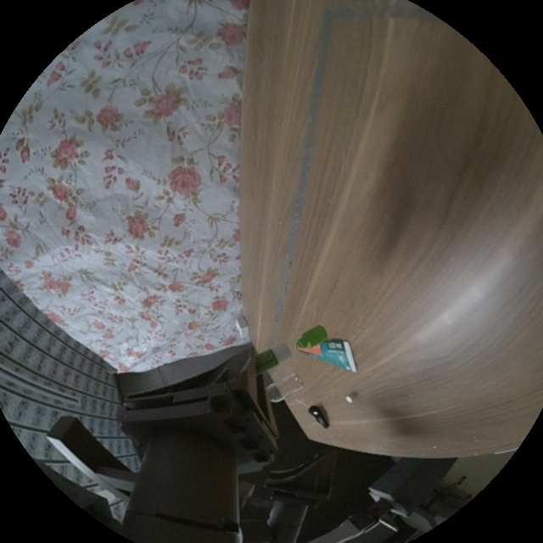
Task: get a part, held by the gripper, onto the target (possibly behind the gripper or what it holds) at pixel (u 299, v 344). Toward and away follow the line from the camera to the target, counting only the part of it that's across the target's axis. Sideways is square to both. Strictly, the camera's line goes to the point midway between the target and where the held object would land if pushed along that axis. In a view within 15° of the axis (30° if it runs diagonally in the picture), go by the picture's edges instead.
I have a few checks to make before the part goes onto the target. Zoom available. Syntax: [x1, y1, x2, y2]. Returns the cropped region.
[230, 320, 330, 420]
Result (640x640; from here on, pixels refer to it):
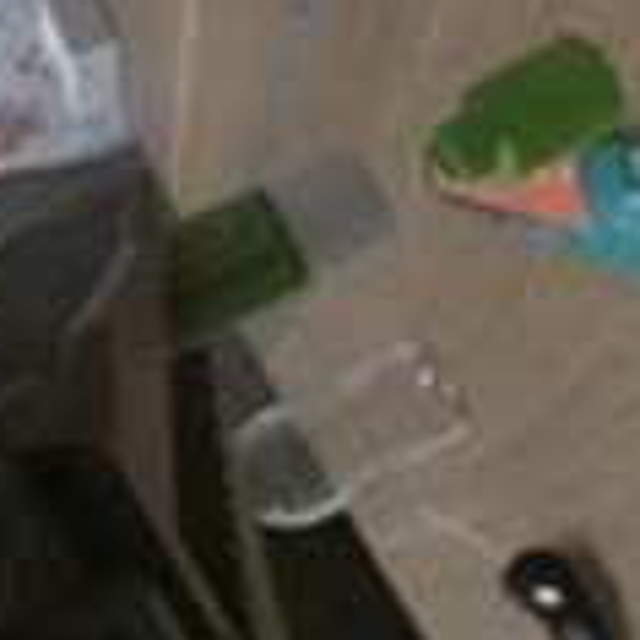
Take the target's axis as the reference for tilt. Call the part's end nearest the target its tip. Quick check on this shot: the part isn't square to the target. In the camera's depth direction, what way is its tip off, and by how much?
Toward the camera, 6.4°
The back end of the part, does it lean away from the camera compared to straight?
Yes
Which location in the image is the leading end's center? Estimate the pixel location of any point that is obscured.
[372, 193]
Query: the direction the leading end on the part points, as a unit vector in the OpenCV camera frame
[0.89, -0.36, 0.27]
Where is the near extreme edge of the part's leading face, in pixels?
[382, 187]
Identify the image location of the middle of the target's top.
[446, 160]
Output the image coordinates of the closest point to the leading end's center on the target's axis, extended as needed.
[374, 197]
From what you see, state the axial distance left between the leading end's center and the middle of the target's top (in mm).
12.4 mm
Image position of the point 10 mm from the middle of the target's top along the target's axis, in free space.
[388, 190]
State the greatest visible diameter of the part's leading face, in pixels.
116 px
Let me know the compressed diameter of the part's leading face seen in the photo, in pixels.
22 px
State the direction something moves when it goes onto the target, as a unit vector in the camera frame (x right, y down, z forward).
[0.88, -0.32, 0.37]
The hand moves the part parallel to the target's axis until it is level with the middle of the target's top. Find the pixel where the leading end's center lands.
[444, 155]
